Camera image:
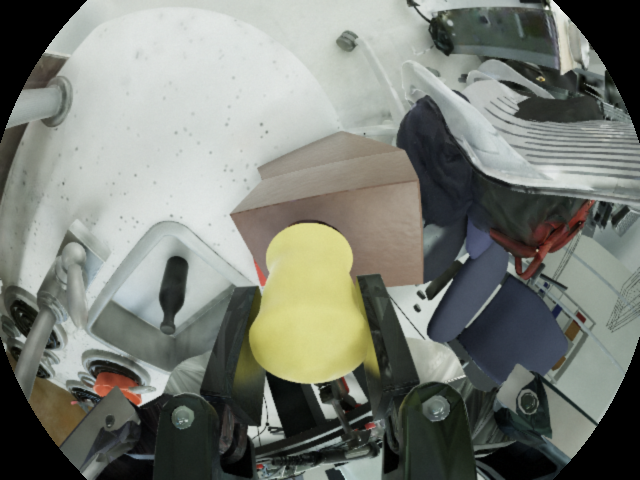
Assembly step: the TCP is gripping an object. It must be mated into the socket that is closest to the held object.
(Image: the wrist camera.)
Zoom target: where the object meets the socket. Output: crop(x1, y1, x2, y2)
crop(140, 60, 470, 390)
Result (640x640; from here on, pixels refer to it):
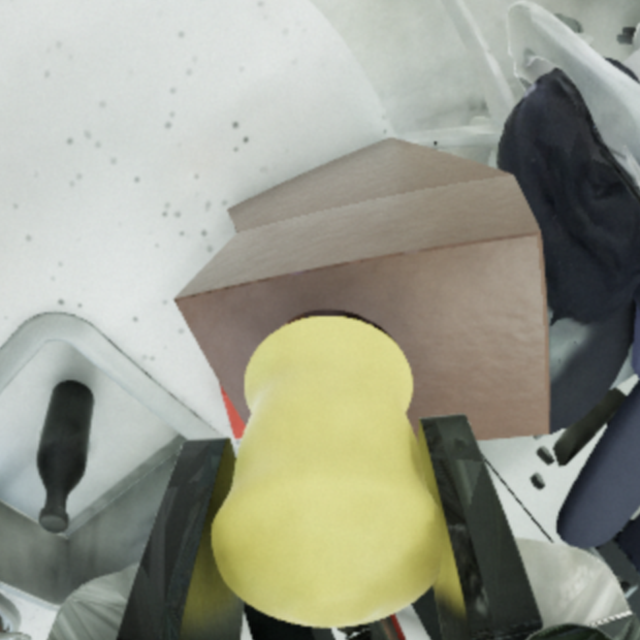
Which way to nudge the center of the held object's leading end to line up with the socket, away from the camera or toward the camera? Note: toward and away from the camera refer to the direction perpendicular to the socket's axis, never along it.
Away
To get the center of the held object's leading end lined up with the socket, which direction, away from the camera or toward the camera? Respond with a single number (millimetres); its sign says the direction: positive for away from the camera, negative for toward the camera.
15.8
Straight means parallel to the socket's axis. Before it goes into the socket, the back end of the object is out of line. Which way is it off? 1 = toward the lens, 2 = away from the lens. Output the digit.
1
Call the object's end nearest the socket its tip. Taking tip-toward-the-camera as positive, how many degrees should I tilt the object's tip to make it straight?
12.3 degrees
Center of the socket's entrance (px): (337,368)
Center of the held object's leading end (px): (328,391)
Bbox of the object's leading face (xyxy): [244, 314, 411, 453]
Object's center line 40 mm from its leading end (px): (329,556)
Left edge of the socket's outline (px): (272,345)
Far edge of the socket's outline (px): (322,411)
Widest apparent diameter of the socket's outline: 138 px
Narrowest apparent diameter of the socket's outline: 102 px
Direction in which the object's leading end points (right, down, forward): [-0.04, -0.49, 0.87]
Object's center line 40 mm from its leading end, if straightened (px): (267,569)
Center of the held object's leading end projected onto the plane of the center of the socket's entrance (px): (352,323)
